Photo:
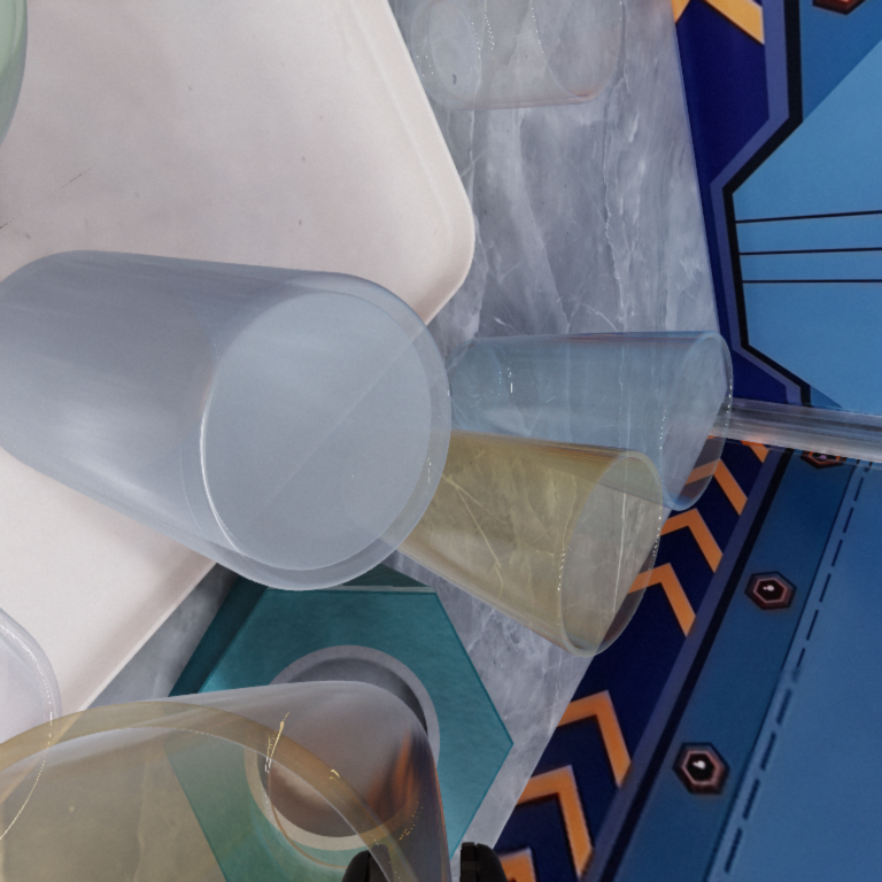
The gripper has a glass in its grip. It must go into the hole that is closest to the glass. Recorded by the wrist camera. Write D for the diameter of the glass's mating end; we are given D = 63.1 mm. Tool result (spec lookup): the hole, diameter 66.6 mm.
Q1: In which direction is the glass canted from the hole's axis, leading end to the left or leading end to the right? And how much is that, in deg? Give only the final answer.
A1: 11° right
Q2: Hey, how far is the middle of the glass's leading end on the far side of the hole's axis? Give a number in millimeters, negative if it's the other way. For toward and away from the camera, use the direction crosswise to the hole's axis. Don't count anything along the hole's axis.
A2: -2
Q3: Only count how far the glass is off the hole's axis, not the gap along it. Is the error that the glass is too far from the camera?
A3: No
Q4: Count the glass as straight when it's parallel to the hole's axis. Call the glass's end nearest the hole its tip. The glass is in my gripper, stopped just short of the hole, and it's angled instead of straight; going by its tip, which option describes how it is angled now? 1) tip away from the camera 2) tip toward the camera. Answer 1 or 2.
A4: 1
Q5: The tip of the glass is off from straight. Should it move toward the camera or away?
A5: toward
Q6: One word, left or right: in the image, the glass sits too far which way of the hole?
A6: right
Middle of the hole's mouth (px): (343, 745)
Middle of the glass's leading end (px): (348, 774)
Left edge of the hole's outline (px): (257, 742)
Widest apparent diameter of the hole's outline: 182 px
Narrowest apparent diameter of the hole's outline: 167 px
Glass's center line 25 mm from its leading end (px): (331, 796)
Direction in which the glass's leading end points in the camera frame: [0.05, 0.27, 0.96]
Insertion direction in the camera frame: [-0.12, 0.14, 0.98]
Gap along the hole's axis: 33 mm
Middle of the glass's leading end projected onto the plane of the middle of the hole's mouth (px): (350, 739)
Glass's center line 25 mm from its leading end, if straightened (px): (345, 809)
